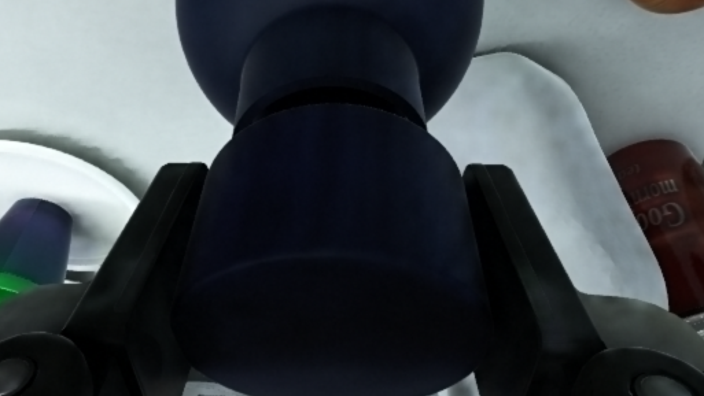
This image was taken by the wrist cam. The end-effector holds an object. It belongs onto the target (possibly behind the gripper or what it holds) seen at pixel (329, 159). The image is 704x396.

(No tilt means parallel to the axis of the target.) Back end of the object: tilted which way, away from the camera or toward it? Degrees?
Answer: Toward the camera, 4°
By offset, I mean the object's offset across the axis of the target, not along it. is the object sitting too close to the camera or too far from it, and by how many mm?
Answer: too close to the camera, 1.7 mm
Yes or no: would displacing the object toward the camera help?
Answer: No
